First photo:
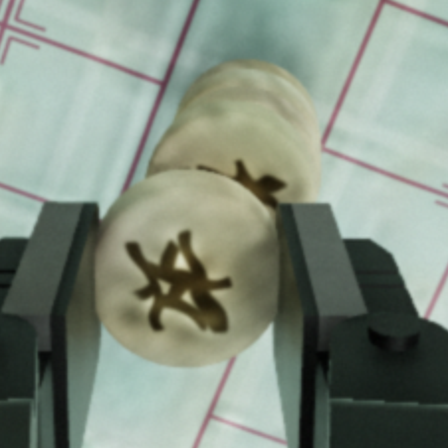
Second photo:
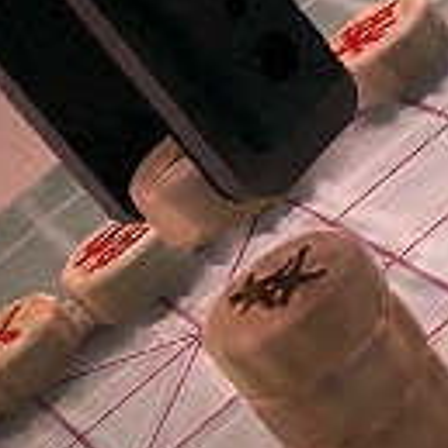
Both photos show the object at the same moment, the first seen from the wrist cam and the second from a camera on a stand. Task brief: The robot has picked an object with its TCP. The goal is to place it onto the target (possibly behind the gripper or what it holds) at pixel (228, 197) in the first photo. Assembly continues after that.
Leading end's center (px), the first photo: [187, 253]
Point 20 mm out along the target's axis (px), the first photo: [218, 248]
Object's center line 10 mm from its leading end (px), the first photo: [187, 284]
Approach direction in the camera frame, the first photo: [0.05, -0.28, 0.96]
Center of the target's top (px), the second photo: [273, 285]
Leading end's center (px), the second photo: [248, 189]
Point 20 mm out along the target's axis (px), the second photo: [186, 173]
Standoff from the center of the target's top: 1.39 cm
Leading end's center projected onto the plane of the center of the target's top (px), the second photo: [308, 268]
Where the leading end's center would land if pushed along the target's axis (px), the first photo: [196, 218]
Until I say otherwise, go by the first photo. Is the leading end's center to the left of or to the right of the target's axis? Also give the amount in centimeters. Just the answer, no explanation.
Left, 0.37 cm
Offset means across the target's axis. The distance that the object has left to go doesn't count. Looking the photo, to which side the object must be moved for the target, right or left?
Right
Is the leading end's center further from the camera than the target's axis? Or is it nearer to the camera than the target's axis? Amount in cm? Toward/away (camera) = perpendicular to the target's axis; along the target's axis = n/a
Further, 0.42 cm
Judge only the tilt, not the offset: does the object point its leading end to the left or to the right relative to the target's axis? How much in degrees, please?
Left, 5°
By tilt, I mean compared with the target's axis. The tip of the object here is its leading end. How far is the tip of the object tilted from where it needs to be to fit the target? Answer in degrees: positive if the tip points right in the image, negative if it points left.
-5°
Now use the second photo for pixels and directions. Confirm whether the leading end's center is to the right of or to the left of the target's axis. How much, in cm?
Right, 0.50 cm
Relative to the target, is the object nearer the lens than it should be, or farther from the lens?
Nearer
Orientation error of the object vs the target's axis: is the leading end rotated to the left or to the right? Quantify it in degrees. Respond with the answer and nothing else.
Right, 2°
